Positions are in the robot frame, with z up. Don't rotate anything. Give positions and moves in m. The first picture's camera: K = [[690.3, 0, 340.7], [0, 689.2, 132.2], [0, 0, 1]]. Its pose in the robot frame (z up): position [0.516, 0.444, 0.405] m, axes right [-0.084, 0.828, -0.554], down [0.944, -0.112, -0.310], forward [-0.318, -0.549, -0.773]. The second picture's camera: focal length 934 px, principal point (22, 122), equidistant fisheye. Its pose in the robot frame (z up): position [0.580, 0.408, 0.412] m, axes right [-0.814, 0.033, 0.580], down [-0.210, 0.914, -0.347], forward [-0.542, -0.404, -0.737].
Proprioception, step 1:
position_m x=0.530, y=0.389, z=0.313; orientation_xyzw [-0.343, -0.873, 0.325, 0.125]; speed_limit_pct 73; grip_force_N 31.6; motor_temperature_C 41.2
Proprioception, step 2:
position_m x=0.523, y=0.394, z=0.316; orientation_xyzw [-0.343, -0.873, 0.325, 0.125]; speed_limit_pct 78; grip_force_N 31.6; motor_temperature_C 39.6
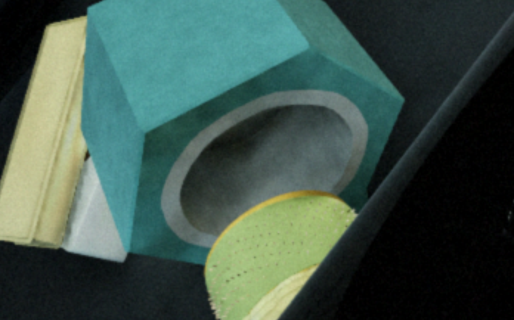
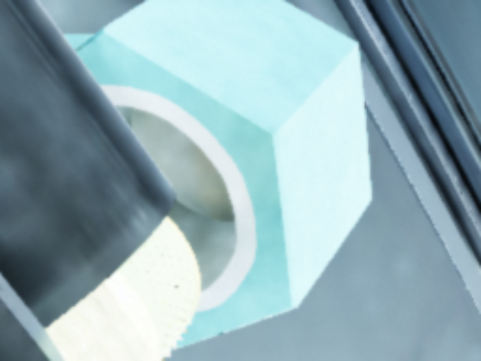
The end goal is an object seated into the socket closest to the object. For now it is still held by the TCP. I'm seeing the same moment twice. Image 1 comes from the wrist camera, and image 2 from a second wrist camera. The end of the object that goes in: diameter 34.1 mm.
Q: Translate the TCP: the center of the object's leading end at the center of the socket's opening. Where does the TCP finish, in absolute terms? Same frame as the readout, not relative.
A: x=0.507, y=0.380, z=0.304
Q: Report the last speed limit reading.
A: 78%
